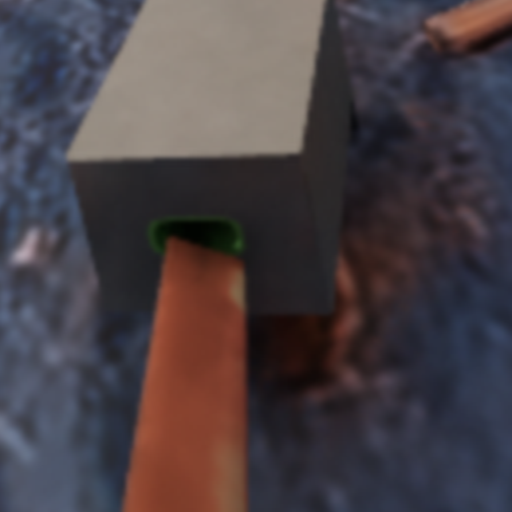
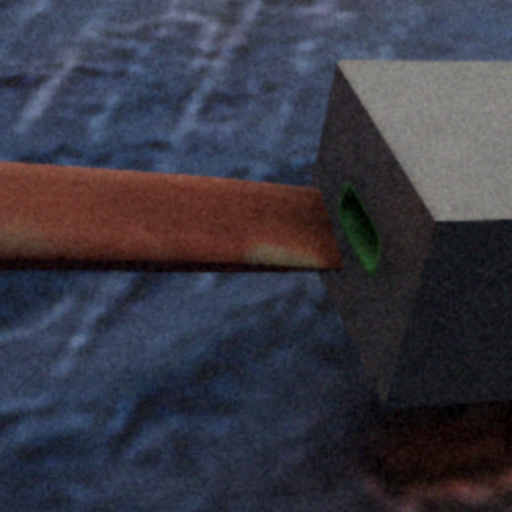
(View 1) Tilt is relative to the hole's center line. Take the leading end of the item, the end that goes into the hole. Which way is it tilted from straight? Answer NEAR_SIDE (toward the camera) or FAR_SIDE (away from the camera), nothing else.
FAR_SIDE

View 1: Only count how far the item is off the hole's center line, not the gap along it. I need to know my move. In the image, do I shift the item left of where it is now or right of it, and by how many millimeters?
Left of it, 2 mm

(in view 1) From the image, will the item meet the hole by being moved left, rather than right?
Yes

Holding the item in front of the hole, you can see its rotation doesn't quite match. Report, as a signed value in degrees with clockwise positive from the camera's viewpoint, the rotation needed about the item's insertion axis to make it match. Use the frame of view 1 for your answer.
-25 degrees

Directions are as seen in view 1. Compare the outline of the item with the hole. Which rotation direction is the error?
Clockwise

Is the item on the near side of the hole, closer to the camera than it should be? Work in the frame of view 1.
Yes

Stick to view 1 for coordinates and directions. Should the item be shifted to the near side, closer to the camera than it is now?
No

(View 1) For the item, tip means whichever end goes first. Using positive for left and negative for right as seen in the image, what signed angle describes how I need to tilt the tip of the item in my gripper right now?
-5°
